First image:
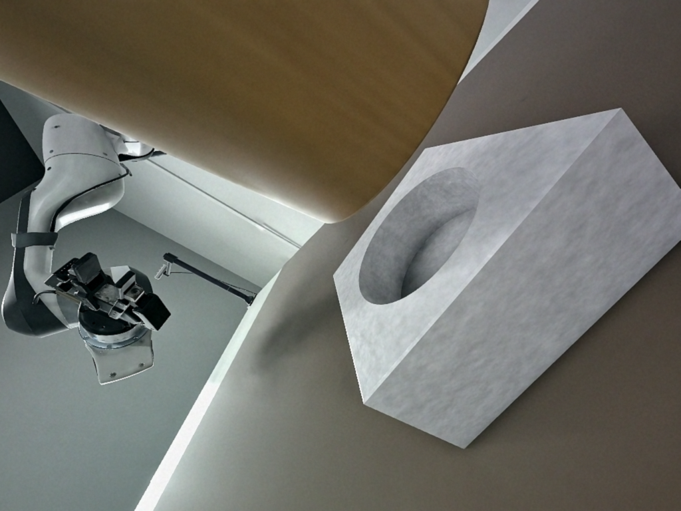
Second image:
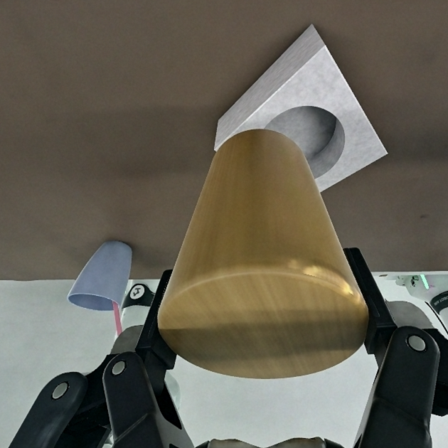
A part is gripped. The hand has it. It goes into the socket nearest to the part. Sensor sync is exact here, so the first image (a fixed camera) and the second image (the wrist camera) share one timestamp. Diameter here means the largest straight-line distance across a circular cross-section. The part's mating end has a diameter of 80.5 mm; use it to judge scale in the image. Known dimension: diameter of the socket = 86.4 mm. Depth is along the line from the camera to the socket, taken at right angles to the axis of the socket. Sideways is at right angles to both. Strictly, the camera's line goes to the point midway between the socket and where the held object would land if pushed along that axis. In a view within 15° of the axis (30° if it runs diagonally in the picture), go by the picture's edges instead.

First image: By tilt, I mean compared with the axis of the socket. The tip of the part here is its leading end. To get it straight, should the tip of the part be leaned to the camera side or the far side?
Lean it 12° to the camera side.
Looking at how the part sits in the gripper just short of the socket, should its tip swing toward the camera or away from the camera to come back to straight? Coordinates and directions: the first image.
Its tip should swing 12° toward the camera.
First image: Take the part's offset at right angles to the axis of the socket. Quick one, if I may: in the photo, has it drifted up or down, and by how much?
Up, 28.8 mm
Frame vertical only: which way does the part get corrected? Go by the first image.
Toward the bottom
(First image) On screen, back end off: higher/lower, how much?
Lower, 6°
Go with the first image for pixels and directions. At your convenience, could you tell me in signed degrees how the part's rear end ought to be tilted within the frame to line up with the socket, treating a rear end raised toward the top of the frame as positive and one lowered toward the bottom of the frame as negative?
+6°
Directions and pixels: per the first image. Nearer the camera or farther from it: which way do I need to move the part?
Farther from it.
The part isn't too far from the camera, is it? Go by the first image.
No, it isn't.
